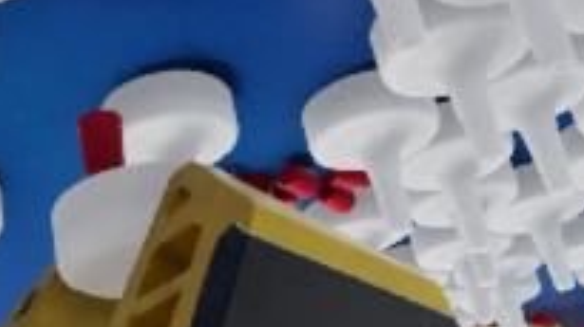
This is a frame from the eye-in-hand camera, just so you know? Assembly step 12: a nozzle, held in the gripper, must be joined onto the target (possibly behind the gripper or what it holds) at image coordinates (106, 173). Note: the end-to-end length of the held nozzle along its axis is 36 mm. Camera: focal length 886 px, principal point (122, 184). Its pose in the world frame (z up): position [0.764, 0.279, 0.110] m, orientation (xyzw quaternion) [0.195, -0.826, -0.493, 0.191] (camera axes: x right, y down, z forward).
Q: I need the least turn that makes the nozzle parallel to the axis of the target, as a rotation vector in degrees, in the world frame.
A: [0, 0, 0]
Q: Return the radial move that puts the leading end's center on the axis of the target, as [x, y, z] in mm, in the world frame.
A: [4.9, 3.5, 0.0]
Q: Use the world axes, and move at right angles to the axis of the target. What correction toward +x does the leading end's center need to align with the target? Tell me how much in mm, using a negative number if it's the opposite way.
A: 4.9
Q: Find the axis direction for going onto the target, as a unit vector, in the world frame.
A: [0.00, 0.00, -1.00]
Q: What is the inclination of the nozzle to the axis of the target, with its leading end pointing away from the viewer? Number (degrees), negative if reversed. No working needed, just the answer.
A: 0
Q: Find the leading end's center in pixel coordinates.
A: (145, 205)
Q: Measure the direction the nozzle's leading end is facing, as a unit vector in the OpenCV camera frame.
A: [-0.12, -0.89, 0.44]
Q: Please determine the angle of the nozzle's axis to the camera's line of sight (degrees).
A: 66
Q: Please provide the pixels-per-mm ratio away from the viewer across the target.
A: 2.6
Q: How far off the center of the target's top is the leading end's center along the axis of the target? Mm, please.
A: 7.1 mm
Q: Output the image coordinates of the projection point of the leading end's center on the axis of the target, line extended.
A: (110, 210)
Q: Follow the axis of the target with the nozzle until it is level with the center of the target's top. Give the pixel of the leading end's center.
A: (140, 168)
